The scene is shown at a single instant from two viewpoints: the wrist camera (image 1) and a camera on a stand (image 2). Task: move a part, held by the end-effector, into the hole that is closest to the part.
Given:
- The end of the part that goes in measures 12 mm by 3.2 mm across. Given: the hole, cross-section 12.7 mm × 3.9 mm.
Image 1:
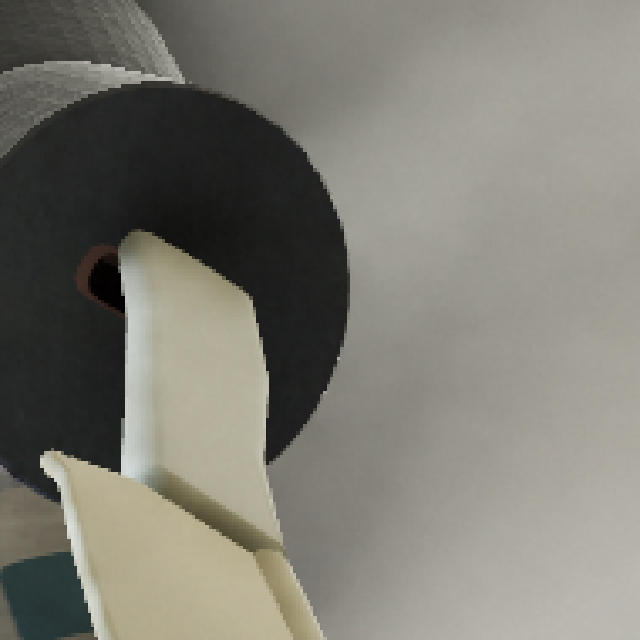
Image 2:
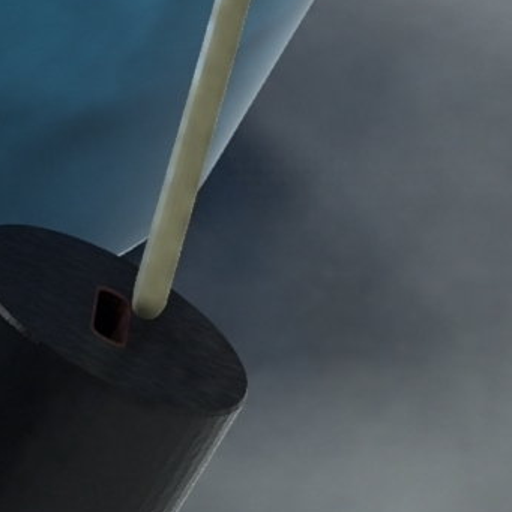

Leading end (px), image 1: (183, 272)
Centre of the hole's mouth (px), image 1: (154, 303)
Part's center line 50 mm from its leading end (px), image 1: (225, 422)
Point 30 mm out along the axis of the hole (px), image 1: (323, 371)
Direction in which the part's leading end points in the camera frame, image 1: [0.03, -0.18, 0.98]
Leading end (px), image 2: (143, 318)
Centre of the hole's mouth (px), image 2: (111, 316)
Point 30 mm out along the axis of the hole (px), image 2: (238, 102)
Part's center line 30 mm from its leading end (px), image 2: (215, 65)
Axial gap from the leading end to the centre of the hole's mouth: 2 mm
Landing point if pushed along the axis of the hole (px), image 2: (136, 330)
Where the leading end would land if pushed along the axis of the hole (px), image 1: (175, 269)

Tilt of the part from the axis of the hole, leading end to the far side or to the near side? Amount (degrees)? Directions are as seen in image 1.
Far side, 19.1 degrees

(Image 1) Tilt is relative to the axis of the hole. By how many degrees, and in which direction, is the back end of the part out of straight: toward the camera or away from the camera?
19.1°, toward the camera

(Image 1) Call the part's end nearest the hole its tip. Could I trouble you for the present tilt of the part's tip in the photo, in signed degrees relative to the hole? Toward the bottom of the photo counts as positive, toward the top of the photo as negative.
-9.6°

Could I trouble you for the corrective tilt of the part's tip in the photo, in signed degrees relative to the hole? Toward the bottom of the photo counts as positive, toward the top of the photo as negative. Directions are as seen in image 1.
+9.6°

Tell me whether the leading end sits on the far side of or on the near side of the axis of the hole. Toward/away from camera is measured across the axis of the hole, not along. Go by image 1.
Far side

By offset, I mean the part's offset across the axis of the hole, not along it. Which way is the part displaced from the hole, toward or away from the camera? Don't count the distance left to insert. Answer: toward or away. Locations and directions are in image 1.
away

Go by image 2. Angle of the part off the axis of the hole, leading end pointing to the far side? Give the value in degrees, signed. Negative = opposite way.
-15.5

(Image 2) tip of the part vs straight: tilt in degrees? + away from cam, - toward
-15.5°
